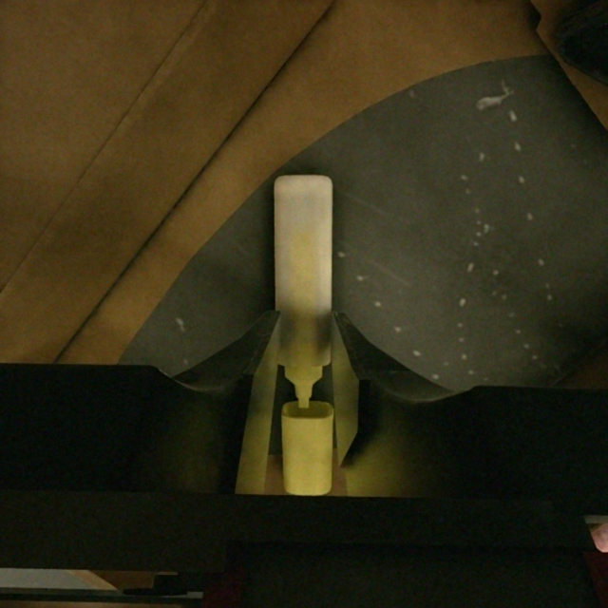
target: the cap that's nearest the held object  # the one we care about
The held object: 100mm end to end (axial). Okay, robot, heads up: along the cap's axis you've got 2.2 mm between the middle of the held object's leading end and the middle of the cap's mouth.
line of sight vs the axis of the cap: 59°
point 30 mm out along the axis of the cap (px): (307, 348)
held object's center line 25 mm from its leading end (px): (303, 355)
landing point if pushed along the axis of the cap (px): (303, 411)
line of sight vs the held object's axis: 61°
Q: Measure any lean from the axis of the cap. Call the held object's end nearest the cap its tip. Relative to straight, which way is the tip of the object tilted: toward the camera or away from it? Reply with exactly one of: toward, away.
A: toward
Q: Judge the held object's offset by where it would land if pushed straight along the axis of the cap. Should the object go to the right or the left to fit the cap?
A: It should go to the right.
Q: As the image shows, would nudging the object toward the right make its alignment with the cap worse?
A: No
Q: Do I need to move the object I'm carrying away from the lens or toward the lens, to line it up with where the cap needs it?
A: I need to move it away from the lens.
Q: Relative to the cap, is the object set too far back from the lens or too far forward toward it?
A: Too far forward toward the lens, 2 mm.
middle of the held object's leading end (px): (303, 407)
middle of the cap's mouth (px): (307, 409)
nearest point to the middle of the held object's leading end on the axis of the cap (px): (307, 405)
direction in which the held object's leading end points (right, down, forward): [0.00, 0.98, 0.22]
